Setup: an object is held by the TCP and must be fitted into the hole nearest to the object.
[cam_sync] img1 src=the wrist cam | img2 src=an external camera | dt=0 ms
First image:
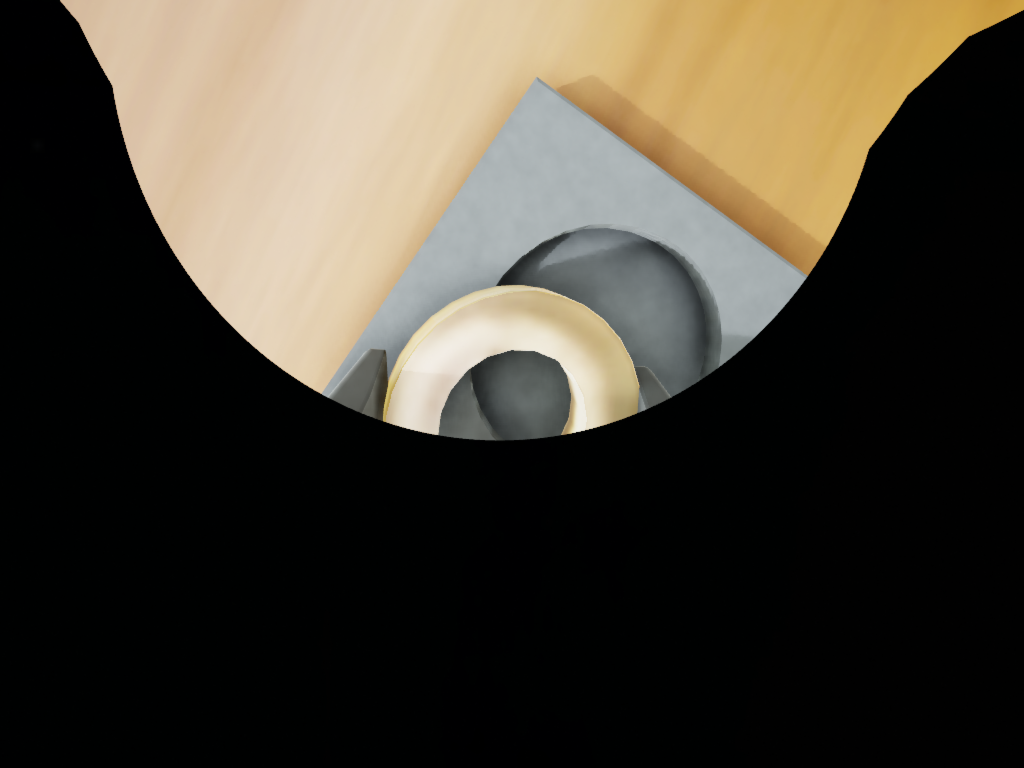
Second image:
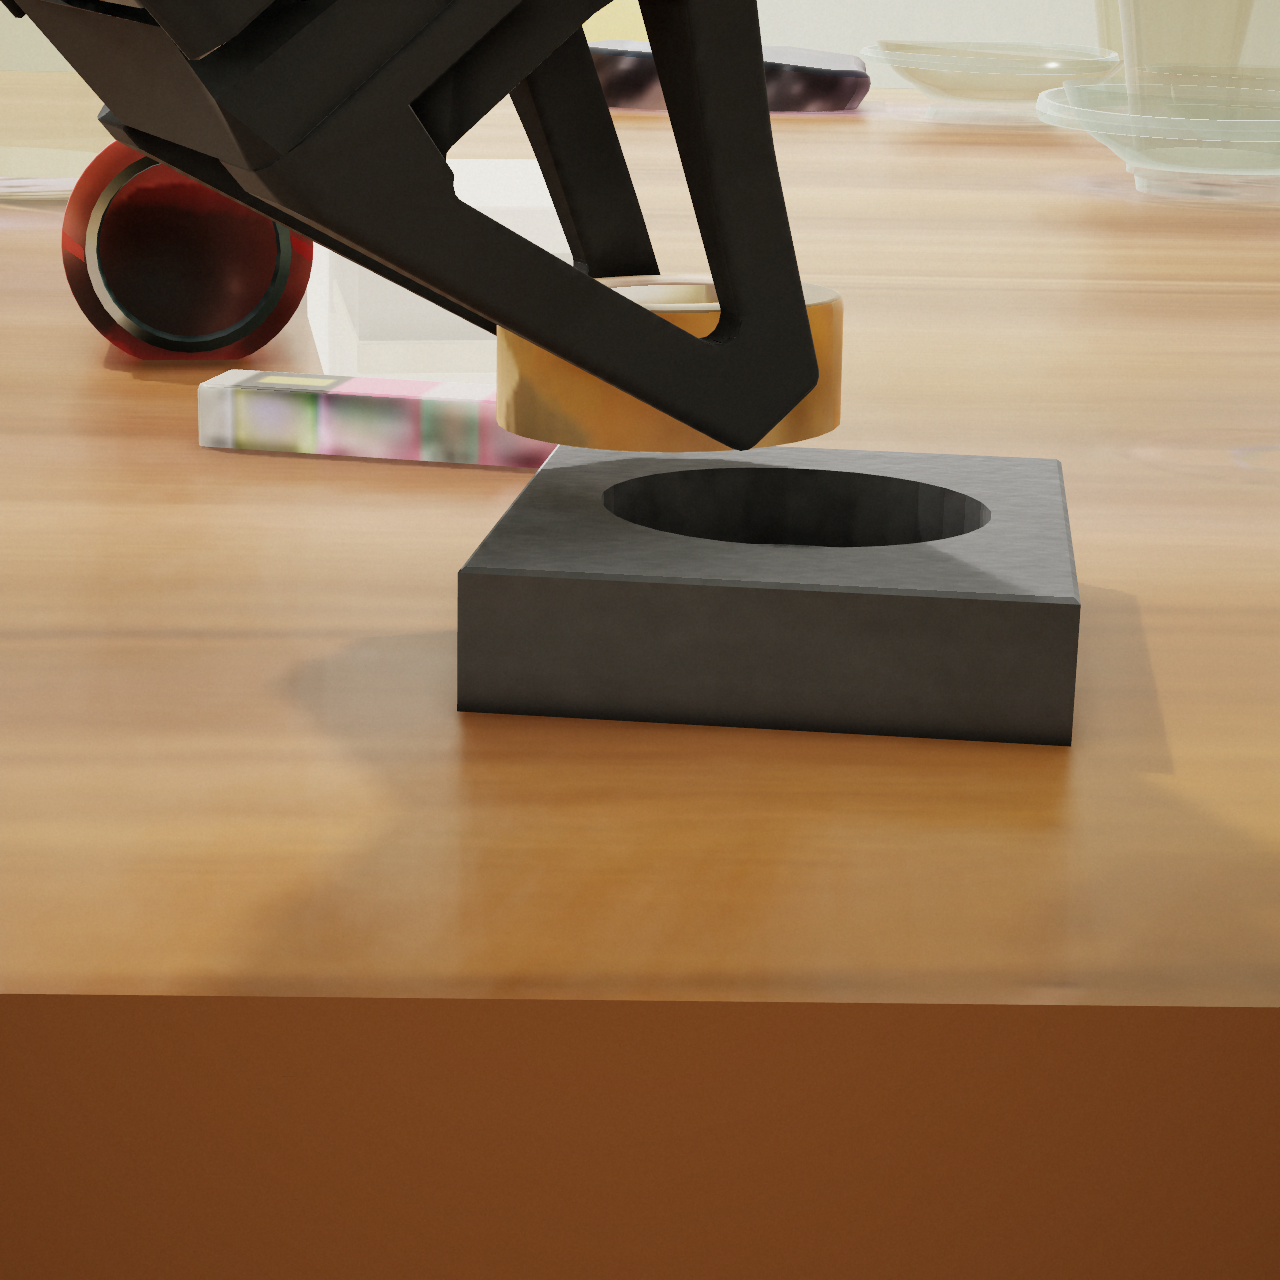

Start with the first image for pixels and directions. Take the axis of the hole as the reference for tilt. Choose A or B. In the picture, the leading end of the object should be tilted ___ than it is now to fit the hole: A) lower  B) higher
A

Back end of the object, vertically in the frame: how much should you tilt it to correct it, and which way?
1.8°, up

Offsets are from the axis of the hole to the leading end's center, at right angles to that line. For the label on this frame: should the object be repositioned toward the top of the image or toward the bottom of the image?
Top

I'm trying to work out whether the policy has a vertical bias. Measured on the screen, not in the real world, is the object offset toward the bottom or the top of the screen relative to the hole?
Bottom

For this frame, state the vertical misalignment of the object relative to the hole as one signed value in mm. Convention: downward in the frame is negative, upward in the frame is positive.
-9.3 mm

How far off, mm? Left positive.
18.6 mm
